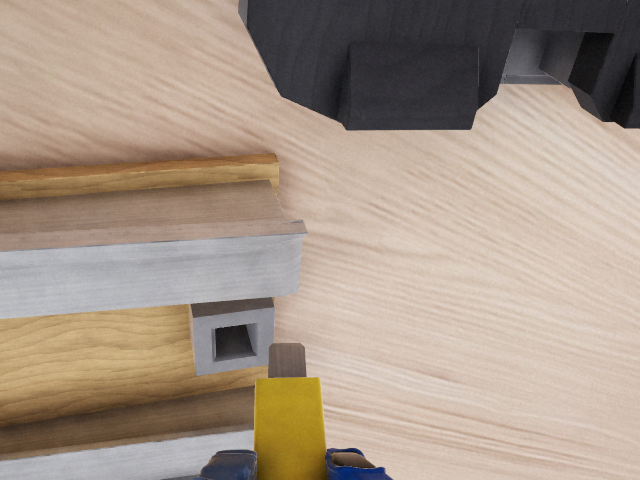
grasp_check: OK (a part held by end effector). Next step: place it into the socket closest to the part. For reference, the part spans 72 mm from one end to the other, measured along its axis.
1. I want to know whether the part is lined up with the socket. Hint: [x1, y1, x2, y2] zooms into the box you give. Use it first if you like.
[180, 240, 390, 450]
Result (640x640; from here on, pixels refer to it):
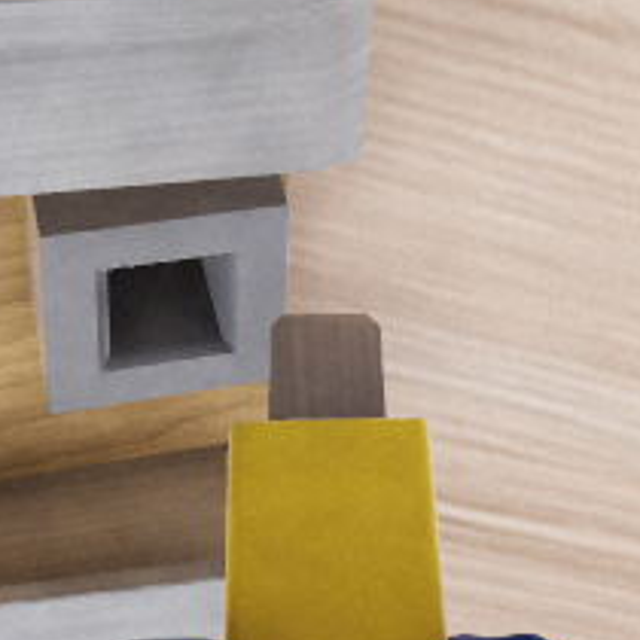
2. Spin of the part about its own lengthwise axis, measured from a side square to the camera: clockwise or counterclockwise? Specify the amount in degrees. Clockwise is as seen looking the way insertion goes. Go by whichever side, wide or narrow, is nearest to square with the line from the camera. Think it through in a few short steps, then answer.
Across its leading end, its midline runs from [274, 344] to [371, 342]
Square to the camera, that would run from [274, 345] to [371, 341]
So it's rolled about 2° clockwise
Answer: Clockwise, 2°
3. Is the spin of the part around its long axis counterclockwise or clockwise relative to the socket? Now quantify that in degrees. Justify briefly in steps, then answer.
Across its leading end, its midline runs from [274, 344] to [371, 342]
Matched to the socket, that would run from [274, 343] to [371, 343]
So it's rolled about 1° counterclockwise
Answer: Counterclockwise, 1°
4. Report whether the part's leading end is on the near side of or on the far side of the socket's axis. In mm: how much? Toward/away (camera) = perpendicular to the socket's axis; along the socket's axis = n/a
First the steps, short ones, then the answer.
Leading end at [323, 343], socket at [167, 312]
Gap along the axis ≈ 12.5 mm
Pushed straight in, it lands at [298, 267]
Its miss has a component of 5.4 px to the near side
Scale that way ≈ 6.18 px/mm
Offset = 5.4 / 6.18 = 0.9 mm
Answer: Near side, 0.9 mm
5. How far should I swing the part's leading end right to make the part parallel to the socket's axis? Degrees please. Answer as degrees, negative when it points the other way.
-12
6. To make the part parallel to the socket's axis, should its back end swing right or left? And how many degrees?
Right, 12°
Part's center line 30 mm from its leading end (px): [330, 569]
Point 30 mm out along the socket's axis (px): [216, 515]
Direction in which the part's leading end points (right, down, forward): [-0.07, -0.59, 0.80]
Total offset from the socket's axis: 15.7 mm
